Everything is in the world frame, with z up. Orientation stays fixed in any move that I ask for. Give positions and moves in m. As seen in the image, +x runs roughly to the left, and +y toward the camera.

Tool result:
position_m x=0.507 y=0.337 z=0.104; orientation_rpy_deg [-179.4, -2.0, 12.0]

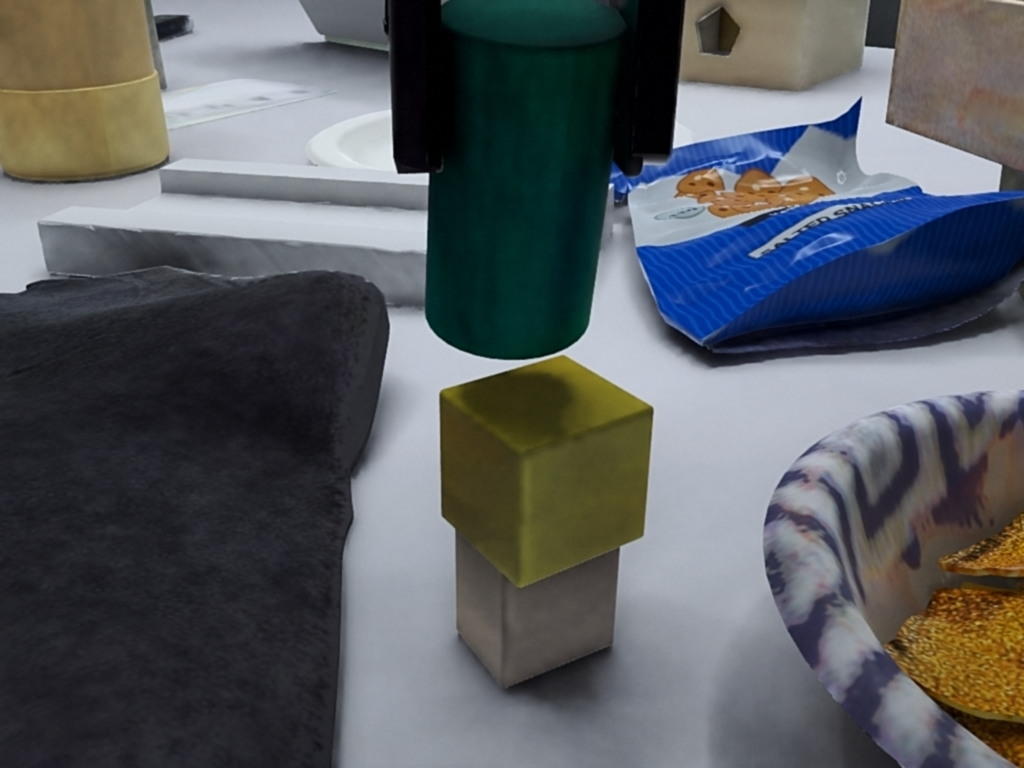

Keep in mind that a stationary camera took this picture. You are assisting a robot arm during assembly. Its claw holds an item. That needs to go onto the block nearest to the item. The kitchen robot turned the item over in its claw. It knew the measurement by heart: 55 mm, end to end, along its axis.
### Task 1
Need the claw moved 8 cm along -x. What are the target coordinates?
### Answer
x=0.427 y=0.337 z=0.104
